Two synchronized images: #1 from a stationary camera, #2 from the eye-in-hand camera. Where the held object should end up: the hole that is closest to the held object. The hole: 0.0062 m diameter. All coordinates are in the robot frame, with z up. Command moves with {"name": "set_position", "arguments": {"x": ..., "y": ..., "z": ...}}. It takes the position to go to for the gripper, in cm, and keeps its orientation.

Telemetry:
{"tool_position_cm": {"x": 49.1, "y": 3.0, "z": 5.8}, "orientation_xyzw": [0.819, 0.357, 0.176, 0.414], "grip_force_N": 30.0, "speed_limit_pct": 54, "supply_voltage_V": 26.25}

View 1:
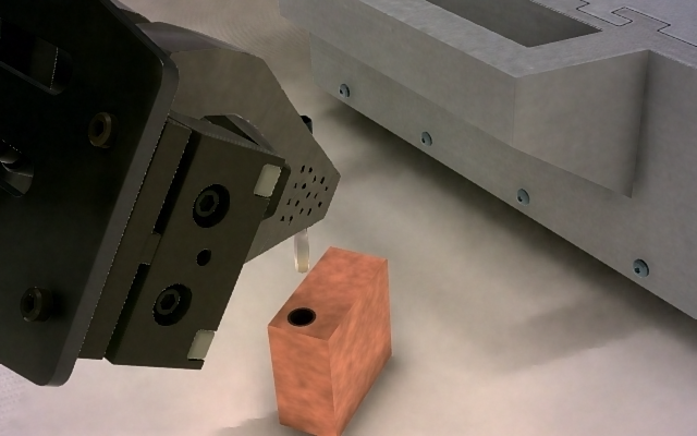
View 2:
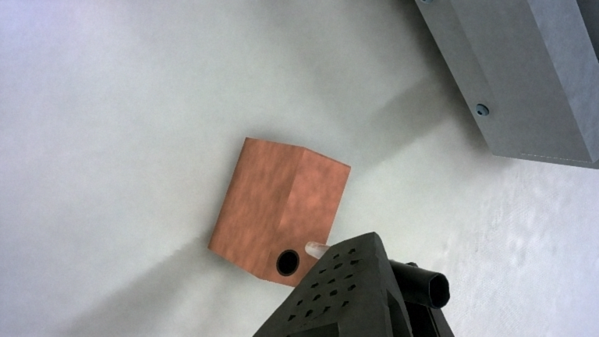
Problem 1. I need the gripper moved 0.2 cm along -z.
{"name": "set_position", "arguments": {"x": 49.1, "y": 3.0, "z": 5.6}}
